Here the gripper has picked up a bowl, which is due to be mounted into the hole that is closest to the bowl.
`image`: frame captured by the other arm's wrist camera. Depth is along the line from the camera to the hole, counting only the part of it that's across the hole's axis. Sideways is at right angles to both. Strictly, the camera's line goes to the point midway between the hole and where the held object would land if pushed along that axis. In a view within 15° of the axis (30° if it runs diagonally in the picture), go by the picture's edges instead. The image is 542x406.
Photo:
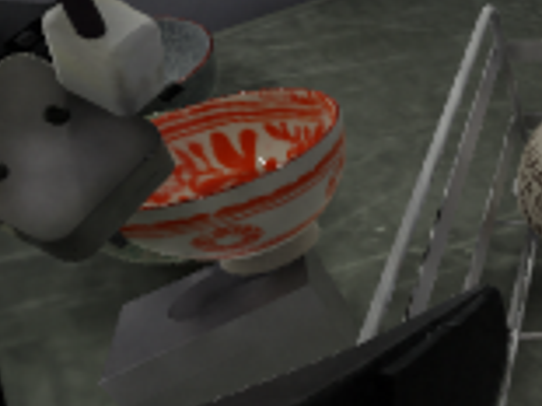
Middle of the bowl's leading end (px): [272, 247]
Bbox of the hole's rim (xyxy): [167, 255, 278, 320]
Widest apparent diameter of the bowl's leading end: 104 px
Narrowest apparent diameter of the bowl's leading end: 43 px
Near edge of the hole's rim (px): [234, 302]
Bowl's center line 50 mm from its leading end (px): [225, 166]
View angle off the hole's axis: 71°
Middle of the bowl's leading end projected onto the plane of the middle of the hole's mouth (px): [279, 257]
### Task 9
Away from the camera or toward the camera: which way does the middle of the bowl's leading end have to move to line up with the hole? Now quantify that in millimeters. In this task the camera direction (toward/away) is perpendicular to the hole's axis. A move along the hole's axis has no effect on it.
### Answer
Can't tell exactly from this view: probably between 9.0 mm toward and 13.0 mm away. A closer look or another angle would help.
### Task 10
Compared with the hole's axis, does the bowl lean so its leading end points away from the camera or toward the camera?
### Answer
Away
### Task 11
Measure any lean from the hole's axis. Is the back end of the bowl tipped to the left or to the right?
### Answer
right
